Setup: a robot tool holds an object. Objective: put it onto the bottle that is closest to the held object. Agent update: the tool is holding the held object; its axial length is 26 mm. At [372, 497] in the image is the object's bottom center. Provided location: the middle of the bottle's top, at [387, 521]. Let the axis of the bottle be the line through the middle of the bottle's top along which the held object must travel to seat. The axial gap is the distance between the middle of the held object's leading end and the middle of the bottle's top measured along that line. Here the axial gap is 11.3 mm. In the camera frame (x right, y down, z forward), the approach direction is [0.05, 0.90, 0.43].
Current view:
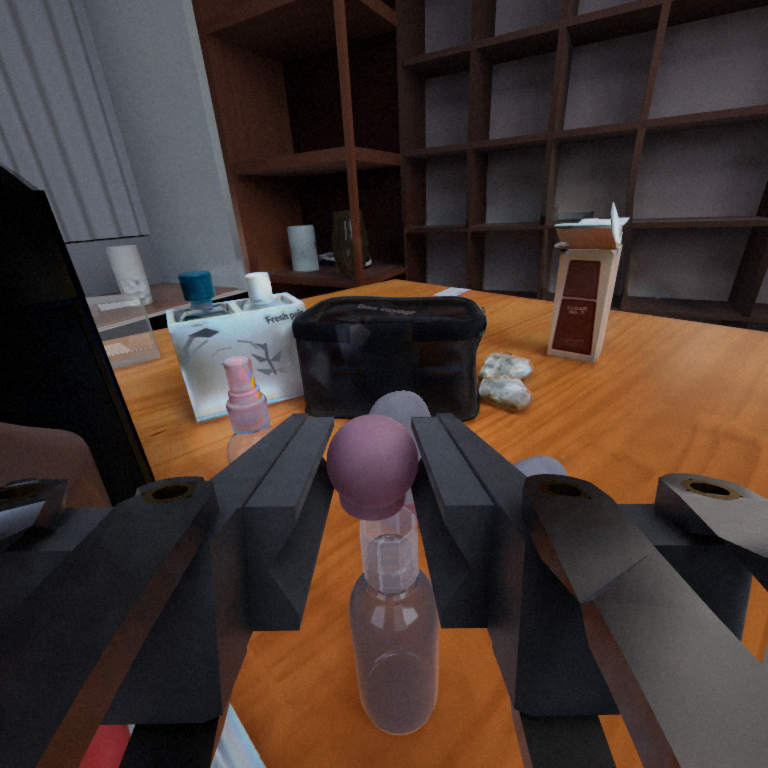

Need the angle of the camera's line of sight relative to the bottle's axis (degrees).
45°
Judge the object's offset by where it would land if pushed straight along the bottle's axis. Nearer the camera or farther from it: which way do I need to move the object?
Farther from it.
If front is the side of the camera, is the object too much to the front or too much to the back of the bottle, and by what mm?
Too much to the front, 1 mm.
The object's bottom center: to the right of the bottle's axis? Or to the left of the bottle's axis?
Left
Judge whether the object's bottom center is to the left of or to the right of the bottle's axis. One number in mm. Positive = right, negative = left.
-4
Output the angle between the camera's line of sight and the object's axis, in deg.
49°
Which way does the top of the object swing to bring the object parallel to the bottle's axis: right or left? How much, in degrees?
Left, 4°
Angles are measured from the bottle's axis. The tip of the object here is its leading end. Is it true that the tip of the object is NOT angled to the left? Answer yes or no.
no
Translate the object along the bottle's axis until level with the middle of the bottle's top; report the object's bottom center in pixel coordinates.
[374, 526]
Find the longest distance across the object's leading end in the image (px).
66 px
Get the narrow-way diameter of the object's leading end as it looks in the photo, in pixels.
45 px
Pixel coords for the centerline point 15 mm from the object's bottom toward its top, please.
[372, 454]
